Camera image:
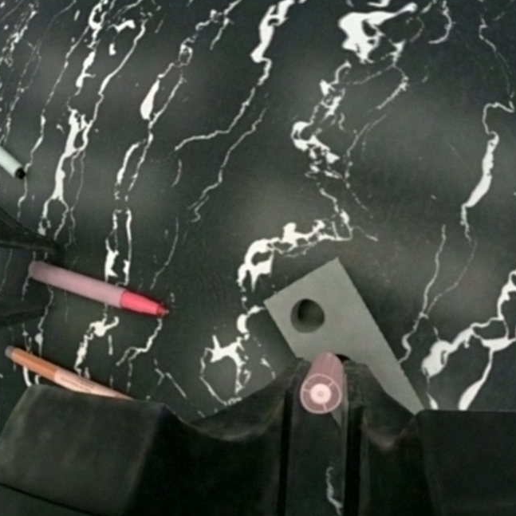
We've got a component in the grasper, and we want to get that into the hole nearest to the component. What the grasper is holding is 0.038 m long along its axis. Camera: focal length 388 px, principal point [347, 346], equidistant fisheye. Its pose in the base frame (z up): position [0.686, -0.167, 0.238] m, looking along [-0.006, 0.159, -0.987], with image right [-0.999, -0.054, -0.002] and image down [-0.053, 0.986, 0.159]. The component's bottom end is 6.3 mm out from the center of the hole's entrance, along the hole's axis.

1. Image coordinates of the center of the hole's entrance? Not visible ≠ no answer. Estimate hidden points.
[339, 371]
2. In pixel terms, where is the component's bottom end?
[327, 367]
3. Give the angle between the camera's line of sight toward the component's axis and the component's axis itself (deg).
13
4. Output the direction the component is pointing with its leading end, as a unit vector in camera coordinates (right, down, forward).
[0.00, -0.16, 0.99]
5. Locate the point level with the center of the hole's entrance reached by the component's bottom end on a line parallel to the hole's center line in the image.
[327, 364]
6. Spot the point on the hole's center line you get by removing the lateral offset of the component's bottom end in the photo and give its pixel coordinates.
[339, 374]
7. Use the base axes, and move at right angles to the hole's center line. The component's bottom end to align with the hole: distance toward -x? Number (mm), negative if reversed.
5.0
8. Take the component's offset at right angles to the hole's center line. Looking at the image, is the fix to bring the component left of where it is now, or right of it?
The fix is to bring it right.
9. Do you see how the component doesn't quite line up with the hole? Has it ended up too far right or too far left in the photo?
It's ended up too far left.
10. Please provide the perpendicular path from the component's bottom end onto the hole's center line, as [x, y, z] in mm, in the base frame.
[-5.0, 2.7, 0.0]
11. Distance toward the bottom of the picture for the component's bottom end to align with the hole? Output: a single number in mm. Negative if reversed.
3.0
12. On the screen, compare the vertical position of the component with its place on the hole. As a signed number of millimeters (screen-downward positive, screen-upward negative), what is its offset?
-3.0 mm
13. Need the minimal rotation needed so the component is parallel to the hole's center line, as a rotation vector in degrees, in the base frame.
[0, 0, 0]
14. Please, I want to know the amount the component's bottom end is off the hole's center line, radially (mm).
5.7
